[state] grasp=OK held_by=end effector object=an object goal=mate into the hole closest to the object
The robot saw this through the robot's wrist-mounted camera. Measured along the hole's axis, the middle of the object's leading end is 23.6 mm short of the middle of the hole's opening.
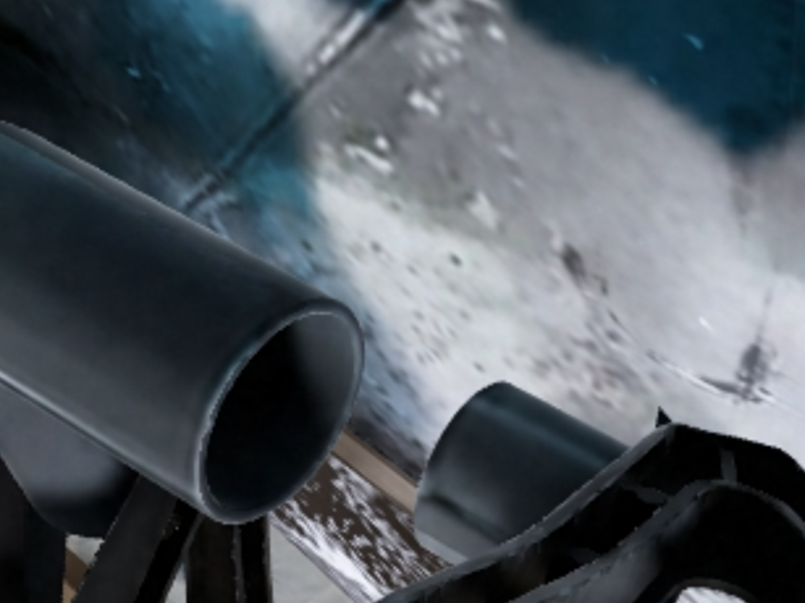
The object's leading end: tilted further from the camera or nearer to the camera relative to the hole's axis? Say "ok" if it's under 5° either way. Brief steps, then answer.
Leading end at [463, 462]
10 mm back along its center line: [542, 506]
If it were straight, that would be at [542, 508]
The difference has a component of 0.1 px further from the camera
At about 3.5 px/mm, that's 0.1 / 3.5 = 0.0 mm
Its tail end leans asin(0.0 / 10) = 0° that way
Answer: ok
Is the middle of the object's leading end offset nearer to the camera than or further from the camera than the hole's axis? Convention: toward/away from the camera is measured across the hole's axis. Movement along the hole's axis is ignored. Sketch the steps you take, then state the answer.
Leading end at [463, 462], hole at [285, 414]
Gap along the axis ≈ 23.6 mm
Pushed straight in, it lands at [289, 362]
Its miss has a component of 23.0 px nearer to the camera
Scale that way ≈ 4.68 px/mm
Offset = 23.0 / 4.68 = 4.9 mm
Answer: nearer
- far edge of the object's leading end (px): [493, 481]
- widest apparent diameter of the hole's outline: 219 px
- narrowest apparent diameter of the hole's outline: 111 px
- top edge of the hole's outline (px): [341, 319]
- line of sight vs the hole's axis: 60°
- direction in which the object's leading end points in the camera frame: [-0.83, -0.44, 0.35]
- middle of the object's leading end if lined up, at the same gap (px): [454, 514]
